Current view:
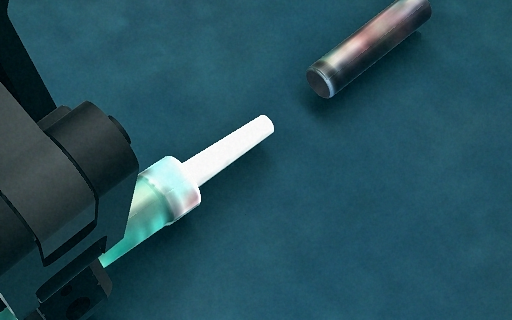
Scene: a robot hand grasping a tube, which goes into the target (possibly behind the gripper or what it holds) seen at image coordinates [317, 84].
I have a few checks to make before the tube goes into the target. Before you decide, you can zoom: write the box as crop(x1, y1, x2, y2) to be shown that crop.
crop(190, 10, 360, 180)
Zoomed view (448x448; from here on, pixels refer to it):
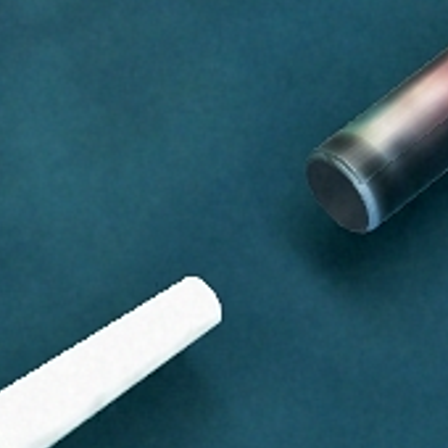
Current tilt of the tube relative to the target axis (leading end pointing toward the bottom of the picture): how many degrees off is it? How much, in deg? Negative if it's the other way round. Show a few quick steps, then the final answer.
Leading end at (203, 300)
20 mm back along its center line: (61, 395)
If it were straight, that would be at (64, 408)
The difference has a component of 12.2 px toward the top of the picture
At about 9.54 px/mm, that's 12.2 / 9.54 = 1.3 mm
Its rear end leans asin(1.3 / 20) = 4° that way, so its leading end points toward the bottom of the picture
=> 4
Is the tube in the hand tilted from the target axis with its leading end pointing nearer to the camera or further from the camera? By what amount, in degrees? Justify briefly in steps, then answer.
If it were straight, the tube would be seen about 68° from end-on
It's seen about 63° from end-on
Its rear end leans 68 - 63 = 5° nearer to the camera, so its leading end points further from the camera
=> further, 5 degrees
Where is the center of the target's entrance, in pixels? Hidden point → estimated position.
(336, 195)
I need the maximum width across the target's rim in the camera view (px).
83 px
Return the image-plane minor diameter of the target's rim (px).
36 px
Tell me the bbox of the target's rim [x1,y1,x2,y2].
[307, 160, 365, 230]
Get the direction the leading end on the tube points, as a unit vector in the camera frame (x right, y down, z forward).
[0.74, -0.51, 0.43]
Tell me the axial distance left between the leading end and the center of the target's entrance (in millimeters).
20.4 mm
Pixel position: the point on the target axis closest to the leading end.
(202, 300)
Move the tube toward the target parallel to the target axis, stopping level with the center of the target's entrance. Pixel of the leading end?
(337, 195)
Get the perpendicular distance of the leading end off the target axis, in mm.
0.3 mm
